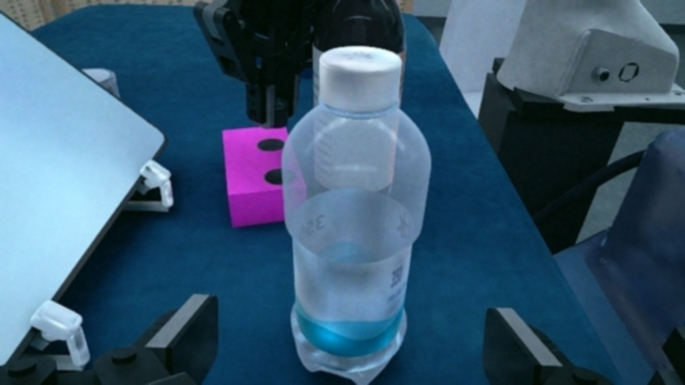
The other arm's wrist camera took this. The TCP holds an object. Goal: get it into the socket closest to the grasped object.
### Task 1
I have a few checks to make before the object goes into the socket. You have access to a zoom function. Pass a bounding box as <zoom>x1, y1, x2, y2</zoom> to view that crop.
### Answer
<zoom>220, 80, 330, 190</zoom>
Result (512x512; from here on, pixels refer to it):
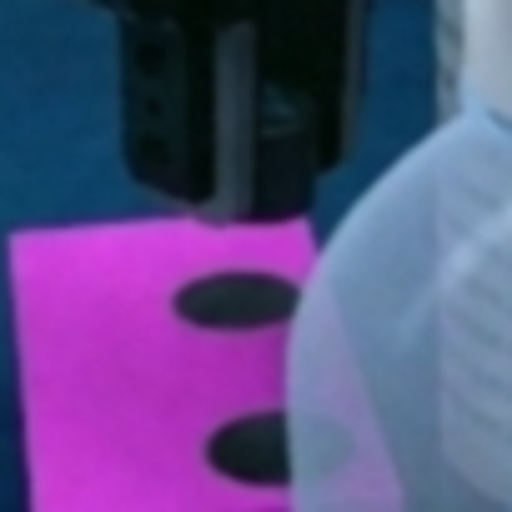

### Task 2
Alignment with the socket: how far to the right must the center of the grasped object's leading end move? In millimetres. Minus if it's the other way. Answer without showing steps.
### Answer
-3.9

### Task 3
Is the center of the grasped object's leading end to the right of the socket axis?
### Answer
yes

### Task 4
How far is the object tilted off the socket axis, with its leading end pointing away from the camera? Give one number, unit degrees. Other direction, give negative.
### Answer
3

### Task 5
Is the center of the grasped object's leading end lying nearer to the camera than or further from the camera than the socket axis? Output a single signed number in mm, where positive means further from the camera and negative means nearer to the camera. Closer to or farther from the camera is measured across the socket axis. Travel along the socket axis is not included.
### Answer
-6.6

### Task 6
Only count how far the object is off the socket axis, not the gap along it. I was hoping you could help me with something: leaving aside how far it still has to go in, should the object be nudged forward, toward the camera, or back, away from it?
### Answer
back
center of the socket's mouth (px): (237, 299)
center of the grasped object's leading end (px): (252, 196)
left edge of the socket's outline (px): (174, 303)
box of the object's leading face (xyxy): [188, 168, 315, 226]
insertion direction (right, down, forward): [-0.02, 0.83, 0.56]
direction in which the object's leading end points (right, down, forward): [-0.09, 0.81, 0.58]
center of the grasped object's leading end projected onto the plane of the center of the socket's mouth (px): (260, 315)
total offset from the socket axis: 7.7 mm
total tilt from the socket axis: 4°
